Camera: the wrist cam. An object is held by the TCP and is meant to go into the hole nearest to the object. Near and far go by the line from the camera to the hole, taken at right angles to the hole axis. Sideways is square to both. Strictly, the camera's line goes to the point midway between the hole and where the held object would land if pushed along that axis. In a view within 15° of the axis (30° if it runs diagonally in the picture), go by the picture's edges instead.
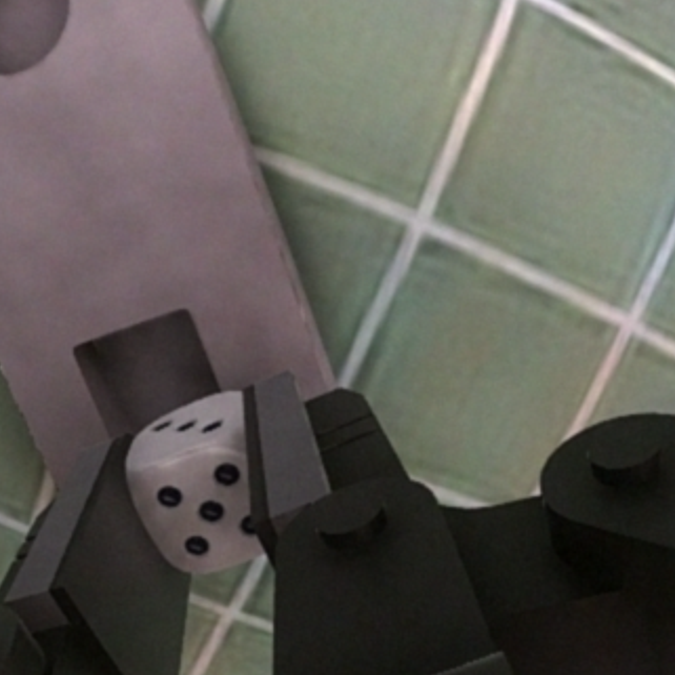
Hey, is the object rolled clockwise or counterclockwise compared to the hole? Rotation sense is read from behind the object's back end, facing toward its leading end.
counterclockwise

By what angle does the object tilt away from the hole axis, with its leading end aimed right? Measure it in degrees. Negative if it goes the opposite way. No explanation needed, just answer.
-5

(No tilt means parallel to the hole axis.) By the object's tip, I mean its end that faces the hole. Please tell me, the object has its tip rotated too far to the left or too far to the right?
Too far to the left.

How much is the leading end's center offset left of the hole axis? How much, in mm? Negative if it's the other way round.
-14

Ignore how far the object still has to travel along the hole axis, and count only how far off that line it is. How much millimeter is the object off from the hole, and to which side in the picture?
14 mm to the right

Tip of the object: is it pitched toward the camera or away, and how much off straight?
Away, 4°

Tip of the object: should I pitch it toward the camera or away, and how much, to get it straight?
Toward, 4°

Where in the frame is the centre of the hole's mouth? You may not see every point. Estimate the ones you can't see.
[151, 386]

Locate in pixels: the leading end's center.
[215, 453]

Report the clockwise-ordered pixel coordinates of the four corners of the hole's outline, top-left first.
[70, 347], [188, 306], [235, 426], [119, 459]

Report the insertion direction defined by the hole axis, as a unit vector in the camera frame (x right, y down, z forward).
[0.11, -0.25, 0.96]

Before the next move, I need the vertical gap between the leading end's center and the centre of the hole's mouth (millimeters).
19 mm

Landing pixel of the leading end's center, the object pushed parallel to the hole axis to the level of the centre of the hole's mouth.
[229, 406]

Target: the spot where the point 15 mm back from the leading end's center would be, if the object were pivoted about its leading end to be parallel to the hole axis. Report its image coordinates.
[199, 504]
